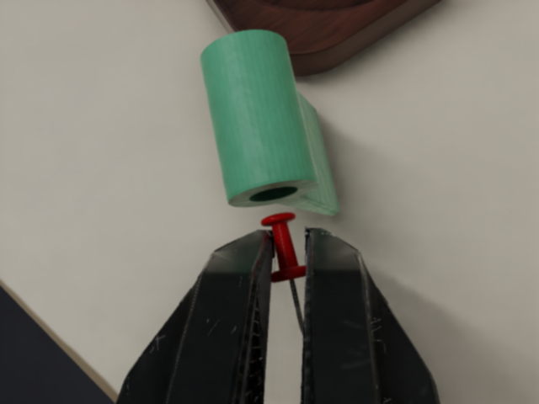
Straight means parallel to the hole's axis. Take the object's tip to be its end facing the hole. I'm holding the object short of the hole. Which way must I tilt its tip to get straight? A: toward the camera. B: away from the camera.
B
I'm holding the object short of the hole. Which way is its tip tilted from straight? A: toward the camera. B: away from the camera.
A
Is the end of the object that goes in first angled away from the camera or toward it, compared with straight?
toward
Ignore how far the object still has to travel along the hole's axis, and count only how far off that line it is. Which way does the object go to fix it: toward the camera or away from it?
Toward the camera, 2.3 mm.
